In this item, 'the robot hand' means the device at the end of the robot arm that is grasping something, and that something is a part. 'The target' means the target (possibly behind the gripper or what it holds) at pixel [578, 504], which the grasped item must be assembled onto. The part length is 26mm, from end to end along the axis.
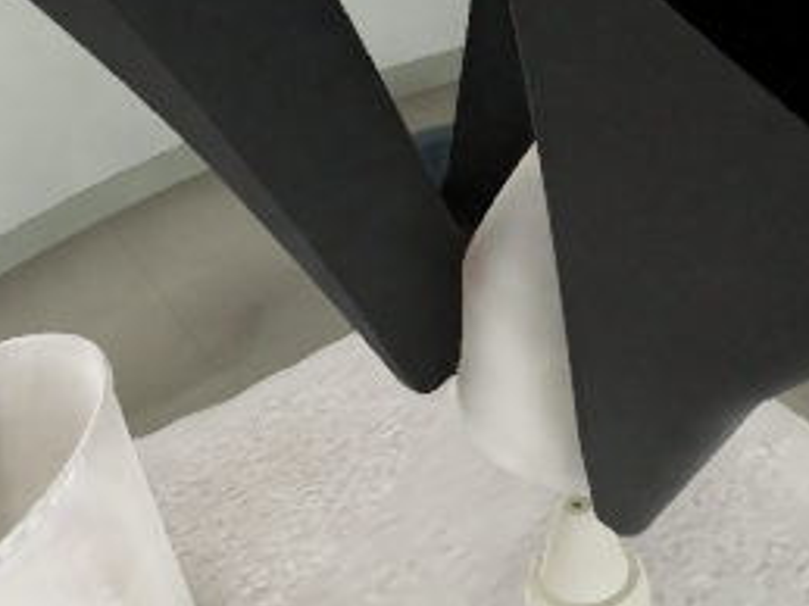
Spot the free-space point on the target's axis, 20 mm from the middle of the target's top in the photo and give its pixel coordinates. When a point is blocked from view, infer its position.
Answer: (561, 328)
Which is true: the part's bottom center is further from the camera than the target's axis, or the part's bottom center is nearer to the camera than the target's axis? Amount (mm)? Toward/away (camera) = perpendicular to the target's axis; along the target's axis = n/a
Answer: Nearer, 0.3 mm
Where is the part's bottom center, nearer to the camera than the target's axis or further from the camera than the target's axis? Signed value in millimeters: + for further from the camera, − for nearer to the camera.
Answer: -0.3
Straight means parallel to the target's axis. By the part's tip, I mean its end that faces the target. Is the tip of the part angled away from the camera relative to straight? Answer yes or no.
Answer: yes
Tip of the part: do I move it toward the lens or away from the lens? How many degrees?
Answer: Toward the lens, 11°
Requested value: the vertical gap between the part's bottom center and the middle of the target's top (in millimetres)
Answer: 12.5 mm
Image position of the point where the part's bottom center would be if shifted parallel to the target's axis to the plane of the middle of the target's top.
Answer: (579, 507)
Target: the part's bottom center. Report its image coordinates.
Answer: (570, 403)
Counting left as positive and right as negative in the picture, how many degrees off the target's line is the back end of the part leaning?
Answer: -10°
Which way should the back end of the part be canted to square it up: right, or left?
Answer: It should be canted left.
